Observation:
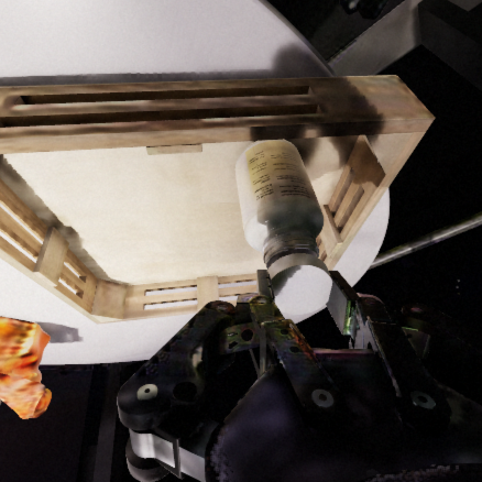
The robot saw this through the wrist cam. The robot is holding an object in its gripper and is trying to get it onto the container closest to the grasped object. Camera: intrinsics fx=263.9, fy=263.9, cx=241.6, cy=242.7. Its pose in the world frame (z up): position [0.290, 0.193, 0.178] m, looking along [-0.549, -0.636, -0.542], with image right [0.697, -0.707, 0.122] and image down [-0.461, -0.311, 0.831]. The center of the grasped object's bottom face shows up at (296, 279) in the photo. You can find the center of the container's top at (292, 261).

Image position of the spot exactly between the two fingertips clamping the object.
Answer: (295, 284)

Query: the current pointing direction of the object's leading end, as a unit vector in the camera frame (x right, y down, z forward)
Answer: [0.01, -0.53, 0.85]

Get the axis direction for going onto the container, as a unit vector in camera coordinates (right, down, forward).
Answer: [-0.12, -0.83, 0.54]

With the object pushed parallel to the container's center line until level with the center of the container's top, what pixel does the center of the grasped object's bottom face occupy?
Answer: (292, 261)

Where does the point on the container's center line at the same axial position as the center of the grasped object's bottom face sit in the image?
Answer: (296, 279)

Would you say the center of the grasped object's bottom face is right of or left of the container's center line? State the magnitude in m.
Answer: Left, 0.0001 m

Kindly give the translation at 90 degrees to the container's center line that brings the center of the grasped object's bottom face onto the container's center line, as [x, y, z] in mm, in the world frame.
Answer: [0.2, 0.2, 0.0]

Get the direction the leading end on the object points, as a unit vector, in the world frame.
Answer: [-0.22, -0.38, -0.90]

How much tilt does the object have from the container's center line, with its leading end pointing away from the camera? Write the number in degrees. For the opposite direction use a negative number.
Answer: 26.2

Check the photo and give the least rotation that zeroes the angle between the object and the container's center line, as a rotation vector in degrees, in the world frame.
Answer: [23, -13, 0]
